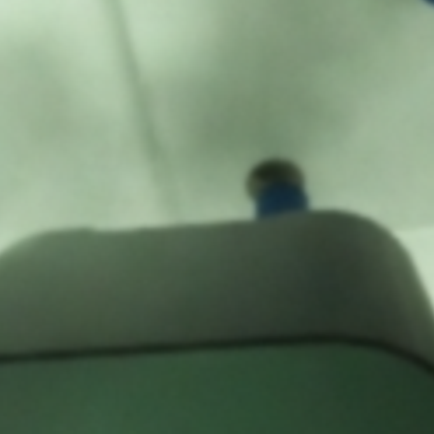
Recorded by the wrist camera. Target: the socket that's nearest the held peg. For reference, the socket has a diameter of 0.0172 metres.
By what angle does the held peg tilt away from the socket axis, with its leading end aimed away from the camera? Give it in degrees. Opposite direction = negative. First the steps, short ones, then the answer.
Leading end at (282, 202)
10 mm back along its center line: (282, 226)
If it were straight, that would be at (285, 224)
The difference has a component of 2.1 px further from the camera
At about 2.79 px/mm, that's 2.1 / 2.79 = 0.8 mm
Its back end leans asin(0.8 / 10) = 5° that way, so its leading end points nearer to the camera
So: -5

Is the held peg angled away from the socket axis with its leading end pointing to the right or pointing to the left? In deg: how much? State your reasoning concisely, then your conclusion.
Leading end at (282, 202)
10 mm back along its center line: (282, 226)
If it were straight, that would be at (285, 224)
The difference has a component of 3.3 px to the left
At about 3.6 px/mm, that's 3.3 / 3.6 = 0.9 mm
Its back end leans asin(0.9 / 10) = 5° that way, so its leading end points to the right
So: Right, 5°

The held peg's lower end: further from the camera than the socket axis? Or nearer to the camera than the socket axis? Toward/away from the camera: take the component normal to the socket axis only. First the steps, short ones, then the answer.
Leading end at (282, 202), socket at (275, 184)
Gap along the axis ≈ 3.3 mm
Pushed straight in, it lands at (281, 195)
Its miss has a component of 11.8 px further from the camera
Scale that way ≈ 2.76 px/mm
Offset = 11.8 / 2.76 = 4.3 mm
So: Further
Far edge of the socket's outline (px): (278, 207)
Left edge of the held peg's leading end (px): (254, 204)
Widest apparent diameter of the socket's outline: 59 px
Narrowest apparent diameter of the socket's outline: 48 px
